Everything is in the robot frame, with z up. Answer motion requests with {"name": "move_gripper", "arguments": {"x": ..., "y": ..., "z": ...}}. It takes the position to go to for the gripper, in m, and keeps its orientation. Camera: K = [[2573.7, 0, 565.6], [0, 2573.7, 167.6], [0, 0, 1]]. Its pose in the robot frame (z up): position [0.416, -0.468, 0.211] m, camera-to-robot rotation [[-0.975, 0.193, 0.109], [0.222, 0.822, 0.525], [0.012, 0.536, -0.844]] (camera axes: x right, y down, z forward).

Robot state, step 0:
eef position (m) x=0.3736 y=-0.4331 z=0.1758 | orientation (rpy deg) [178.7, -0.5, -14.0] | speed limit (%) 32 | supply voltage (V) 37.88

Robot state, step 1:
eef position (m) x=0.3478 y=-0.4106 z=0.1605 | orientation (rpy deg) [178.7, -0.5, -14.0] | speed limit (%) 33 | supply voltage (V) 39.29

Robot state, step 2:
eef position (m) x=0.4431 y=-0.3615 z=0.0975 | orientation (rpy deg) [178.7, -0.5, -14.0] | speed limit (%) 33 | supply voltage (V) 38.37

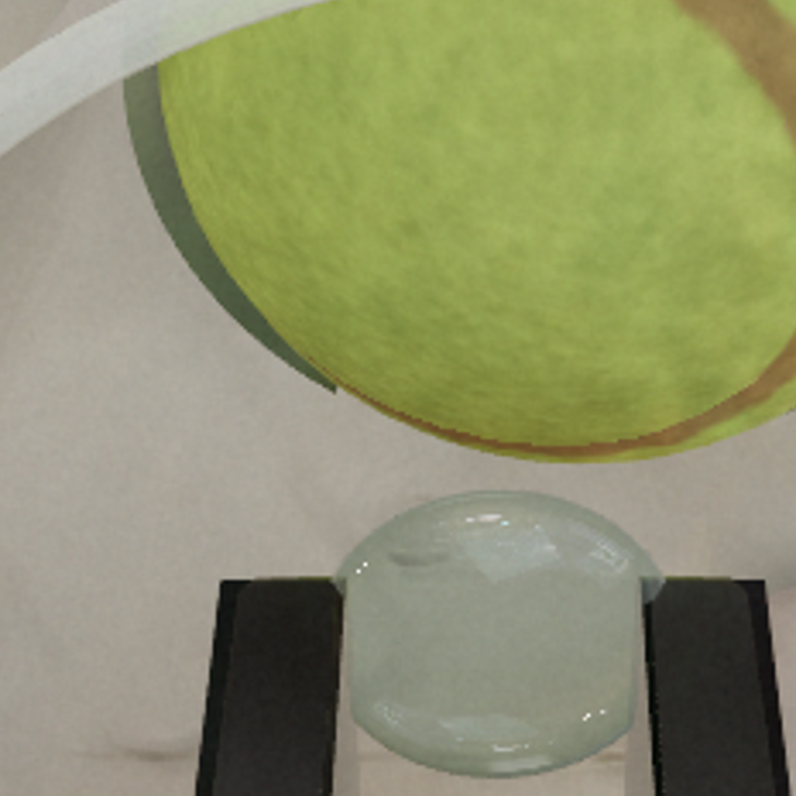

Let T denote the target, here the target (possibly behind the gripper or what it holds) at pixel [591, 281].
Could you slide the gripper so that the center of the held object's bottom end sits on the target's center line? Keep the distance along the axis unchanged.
{"name": "move_gripper", "arguments": {"x": 0.4361, "y": -0.3652, "z": 0.0975}}
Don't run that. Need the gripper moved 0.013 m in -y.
{"name": "move_gripper", "arguments": {"x": 0.4431, "y": -0.3745, "z": 0.0975}}
